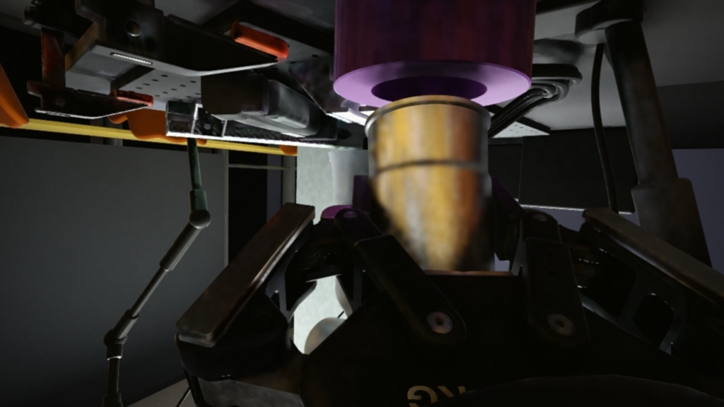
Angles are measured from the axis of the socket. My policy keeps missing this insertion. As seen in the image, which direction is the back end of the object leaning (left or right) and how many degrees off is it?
Right, 3 degrees
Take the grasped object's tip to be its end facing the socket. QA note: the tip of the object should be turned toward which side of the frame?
Right
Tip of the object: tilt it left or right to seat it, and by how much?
Right by 3°
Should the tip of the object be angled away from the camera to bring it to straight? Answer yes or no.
no
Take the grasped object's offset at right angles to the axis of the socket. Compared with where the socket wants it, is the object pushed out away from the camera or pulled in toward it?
Pulled in
